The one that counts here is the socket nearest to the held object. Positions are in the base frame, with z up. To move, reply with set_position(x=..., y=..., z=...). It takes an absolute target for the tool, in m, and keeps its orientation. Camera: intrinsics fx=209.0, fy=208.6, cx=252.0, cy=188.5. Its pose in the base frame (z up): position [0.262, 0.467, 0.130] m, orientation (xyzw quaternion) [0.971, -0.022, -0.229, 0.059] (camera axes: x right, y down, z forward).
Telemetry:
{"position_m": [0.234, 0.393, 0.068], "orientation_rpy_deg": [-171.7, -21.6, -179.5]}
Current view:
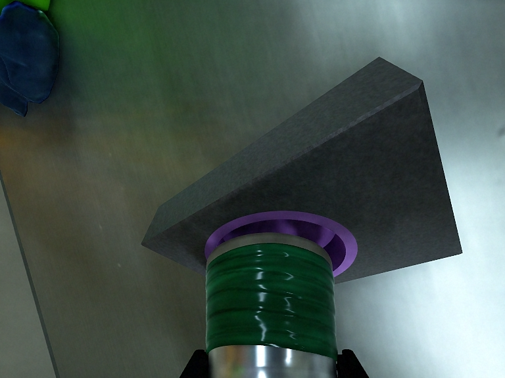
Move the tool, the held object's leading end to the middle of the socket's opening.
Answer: set_position(x=0.239, y=0.397, z=0.066)

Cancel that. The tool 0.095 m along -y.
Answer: set_position(x=0.234, y=0.298, z=0.068)
